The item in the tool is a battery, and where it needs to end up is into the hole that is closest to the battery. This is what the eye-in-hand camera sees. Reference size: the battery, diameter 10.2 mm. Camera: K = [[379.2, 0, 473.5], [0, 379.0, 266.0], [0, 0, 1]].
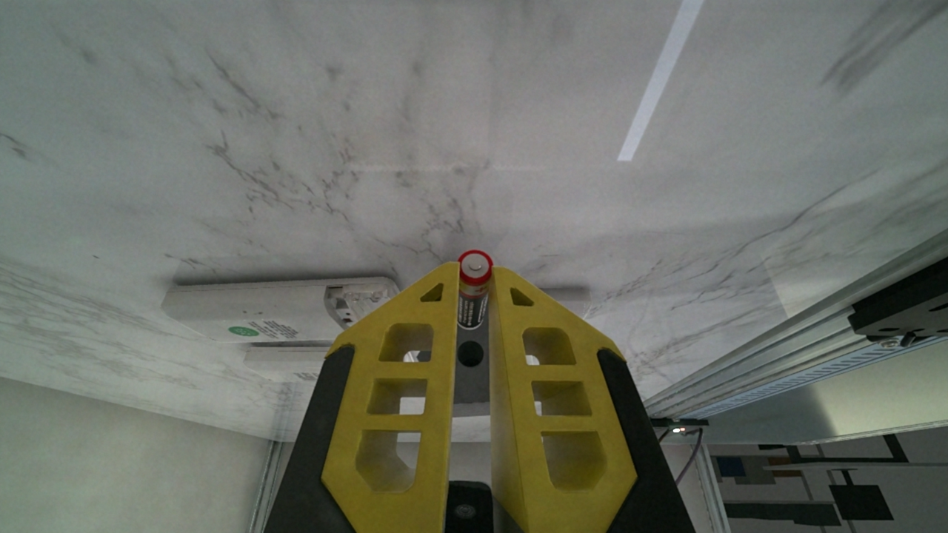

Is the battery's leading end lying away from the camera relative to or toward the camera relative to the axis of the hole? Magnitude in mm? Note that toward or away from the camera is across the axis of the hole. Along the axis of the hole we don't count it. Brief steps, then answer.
Leading end at (469, 317), hole at (470, 353)
Gap along the axis ≈ 34.3 mm
Pushed straight in, it lands at (471, 347)
Its miss has a component of 6.4 px away from the camera
Scale that way ≈ 2.17 px/mm
Offset = 6.4 / 2.17 = 2.9 mm
So: away, 2.9 mm

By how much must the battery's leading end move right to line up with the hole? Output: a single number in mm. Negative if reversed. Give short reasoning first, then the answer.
Leading end at (469, 317), hole at (470, 353)
Gap along the axis ≈ 34.3 mm
Pushed straight in, it lands at (471, 347)
Its miss has a component of 1.3 px right
Scale that way ≈ 2.23 px/mm
Offset = 1.3 / 2.23 = 0.6 mm
So: -0.6

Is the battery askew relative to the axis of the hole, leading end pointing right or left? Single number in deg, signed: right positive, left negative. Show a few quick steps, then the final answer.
Leading end at (469, 317)
30 mm back along its center line: (472, 285)
If it were straight, that would be at (466, 278)
The difference has a component of 5.7 px right
At about 3.31 px/mm, that's 5.7 / 3.31 = 1.7 mm
Its rear end leans asin(1.7 / 30) = 3° that way, so its leading end points left
So: -3

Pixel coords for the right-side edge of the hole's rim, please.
(483, 352)

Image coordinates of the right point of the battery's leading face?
(482, 316)

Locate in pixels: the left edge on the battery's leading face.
(455, 317)

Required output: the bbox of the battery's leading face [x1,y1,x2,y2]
[455, 304, 482, 330]

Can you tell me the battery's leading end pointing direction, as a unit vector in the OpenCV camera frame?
[-0.05, 0.44, 0.90]

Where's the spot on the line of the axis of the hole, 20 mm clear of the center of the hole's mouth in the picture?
(469, 338)
